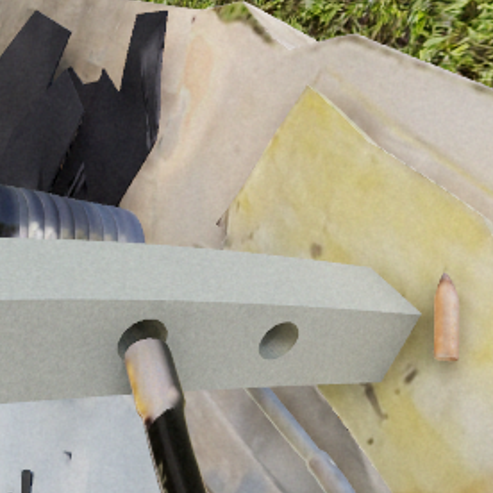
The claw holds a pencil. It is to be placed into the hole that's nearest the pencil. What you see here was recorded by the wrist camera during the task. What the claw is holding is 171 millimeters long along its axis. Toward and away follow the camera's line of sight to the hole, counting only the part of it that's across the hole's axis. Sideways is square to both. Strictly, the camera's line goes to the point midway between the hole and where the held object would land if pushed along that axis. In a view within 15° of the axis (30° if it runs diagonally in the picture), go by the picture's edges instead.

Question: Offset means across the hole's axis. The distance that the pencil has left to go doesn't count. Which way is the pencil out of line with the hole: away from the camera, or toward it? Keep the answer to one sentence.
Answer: It is out of line away from the camera.
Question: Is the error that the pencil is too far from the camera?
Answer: Yes
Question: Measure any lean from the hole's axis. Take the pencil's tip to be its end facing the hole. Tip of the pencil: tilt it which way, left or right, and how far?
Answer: 12° to the left
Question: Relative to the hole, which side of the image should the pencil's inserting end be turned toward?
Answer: Left
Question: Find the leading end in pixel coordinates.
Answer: (146,353)
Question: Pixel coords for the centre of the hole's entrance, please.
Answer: (142,341)
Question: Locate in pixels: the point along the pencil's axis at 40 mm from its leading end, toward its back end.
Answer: (186,478)
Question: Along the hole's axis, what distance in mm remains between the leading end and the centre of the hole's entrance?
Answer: 2.4 mm
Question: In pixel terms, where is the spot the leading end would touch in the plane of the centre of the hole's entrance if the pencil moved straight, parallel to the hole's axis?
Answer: (142,347)
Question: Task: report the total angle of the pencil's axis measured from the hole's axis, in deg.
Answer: 12 deg
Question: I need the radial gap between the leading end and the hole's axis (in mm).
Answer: 2.0 mm
